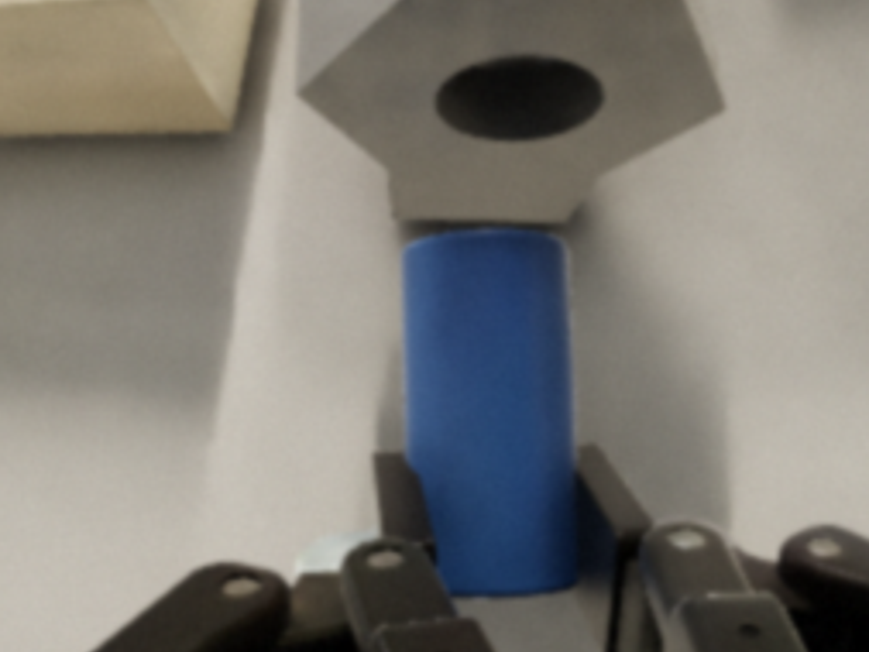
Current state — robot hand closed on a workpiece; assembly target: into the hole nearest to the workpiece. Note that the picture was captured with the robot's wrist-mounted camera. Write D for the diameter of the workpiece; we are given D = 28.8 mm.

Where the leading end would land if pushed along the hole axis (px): [477, 108]
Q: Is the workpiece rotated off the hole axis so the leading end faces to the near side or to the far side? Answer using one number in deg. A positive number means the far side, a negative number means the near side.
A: -8.8
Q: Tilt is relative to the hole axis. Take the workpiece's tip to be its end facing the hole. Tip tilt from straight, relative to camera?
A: 8.8° toward the camera.
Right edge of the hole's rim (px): [603, 97]
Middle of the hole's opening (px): [519, 101]
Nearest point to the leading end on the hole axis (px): [529, 241]
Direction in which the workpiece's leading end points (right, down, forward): [-0.01, -0.99, 0.16]
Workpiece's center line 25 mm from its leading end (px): [489, 393]
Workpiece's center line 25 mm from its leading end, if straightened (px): [488, 390]
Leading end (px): [484, 247]
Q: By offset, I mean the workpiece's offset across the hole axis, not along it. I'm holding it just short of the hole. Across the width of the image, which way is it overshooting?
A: To the left.
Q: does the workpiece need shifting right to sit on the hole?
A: yes
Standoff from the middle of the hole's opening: 27.2 mm
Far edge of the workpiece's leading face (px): [486, 264]
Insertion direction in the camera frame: [0.02, -0.95, 0.31]
